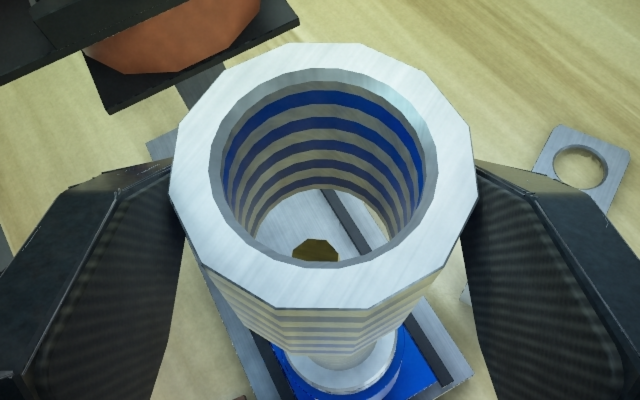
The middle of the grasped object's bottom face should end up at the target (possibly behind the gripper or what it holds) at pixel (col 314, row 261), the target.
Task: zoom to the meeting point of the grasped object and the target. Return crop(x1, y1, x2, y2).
crop(220, 100, 500, 380)
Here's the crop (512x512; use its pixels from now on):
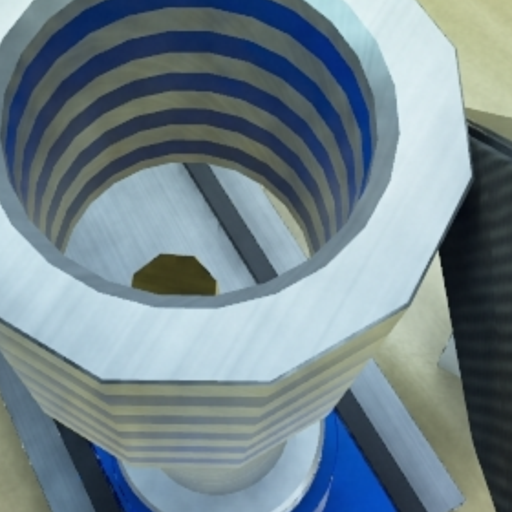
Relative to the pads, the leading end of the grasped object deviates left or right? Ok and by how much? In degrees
1° right
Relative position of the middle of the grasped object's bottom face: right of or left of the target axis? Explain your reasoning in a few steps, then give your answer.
Leading end at [187, 279], target at [172, 294]
Gap along the axis ≈ 4.5 mm
Pushed straight on, it lands at [190, 291]
Its miss has a component of 18.5 px right
Scale that way ≈ 7.63 px/mm
Offset = 18.5 / 7.63 = 2.4 mm
Answer: right
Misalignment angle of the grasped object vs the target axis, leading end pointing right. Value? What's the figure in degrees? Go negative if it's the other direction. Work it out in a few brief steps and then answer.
Leading end at [187, 279]
30 mm back along its center line: [188, 179]
If it were straight, that would be at [155, 172]
The difference has a component of 29.2 px right
At about 10.28 px/mm, that's 29.2 / 10.28 = 2.8 mm
Its top leans asin(2.8 / 30) = 5° that way, so its leading end points left
Answer: -5
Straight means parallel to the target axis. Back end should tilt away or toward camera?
away
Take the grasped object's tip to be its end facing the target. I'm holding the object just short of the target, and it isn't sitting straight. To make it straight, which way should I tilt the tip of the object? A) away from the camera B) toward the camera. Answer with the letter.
B
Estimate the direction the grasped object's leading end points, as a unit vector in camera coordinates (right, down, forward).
[0.00, 0.42, 0.91]
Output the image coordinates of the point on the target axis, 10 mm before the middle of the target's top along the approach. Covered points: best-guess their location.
[162, 267]
